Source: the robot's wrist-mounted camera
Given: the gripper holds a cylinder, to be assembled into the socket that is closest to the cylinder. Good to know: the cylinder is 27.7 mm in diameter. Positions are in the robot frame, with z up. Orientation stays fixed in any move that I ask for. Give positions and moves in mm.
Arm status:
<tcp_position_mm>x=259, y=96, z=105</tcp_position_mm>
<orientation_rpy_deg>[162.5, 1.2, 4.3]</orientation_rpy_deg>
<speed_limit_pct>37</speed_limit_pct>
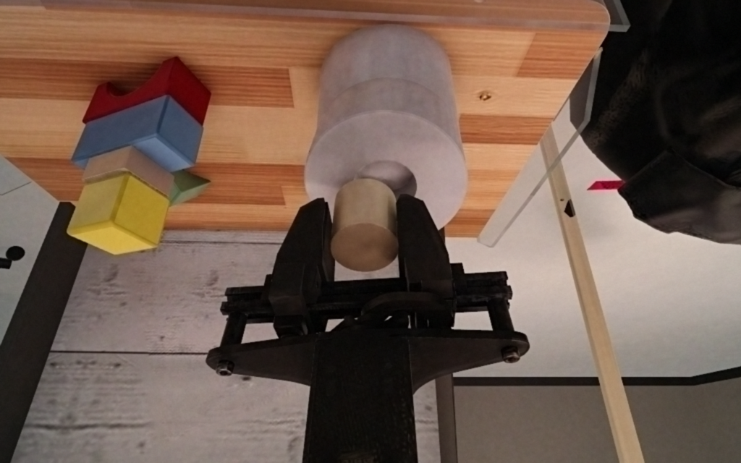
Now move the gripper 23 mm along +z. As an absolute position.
x=259, y=96, z=128
